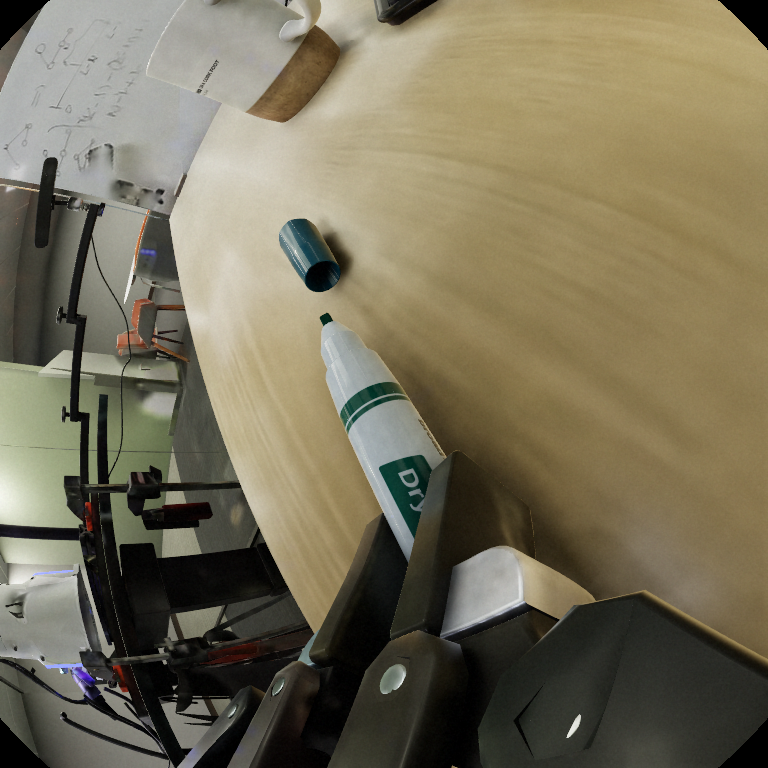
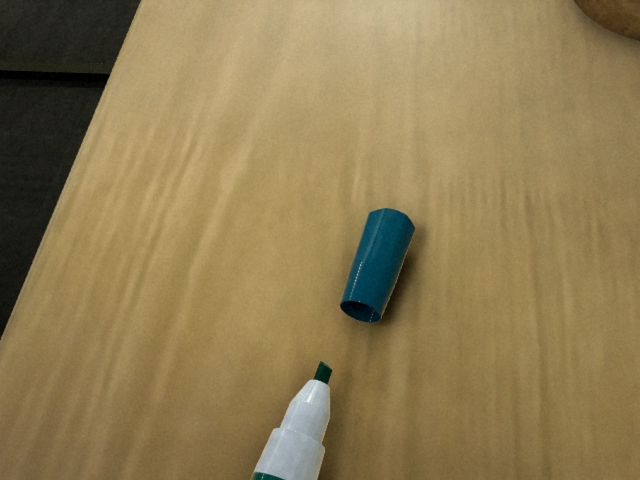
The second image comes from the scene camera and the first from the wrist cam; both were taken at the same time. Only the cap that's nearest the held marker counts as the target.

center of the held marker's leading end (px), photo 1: [324, 316]
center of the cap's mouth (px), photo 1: [322, 276]
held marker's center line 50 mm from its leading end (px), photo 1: [396, 449]
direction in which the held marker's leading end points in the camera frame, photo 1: [-0.43, -0.72, 0.54]
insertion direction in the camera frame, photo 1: [-0.44, -0.73, 0.53]
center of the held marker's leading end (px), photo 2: [326, 362]
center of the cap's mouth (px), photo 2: [360, 311]
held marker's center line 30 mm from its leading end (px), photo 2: [290, 459]
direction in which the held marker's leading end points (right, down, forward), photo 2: [0.33, -0.80, 0.50]
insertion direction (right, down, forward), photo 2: [0.33, -0.81, 0.49]
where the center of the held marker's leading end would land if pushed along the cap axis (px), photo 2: [348, 301]
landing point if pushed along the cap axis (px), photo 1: [305, 280]
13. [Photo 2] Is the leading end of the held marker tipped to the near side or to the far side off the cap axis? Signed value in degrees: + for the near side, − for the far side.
-0.8
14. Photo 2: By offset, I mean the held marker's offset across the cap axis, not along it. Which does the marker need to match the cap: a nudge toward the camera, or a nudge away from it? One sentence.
It needs a nudge away from the camera.
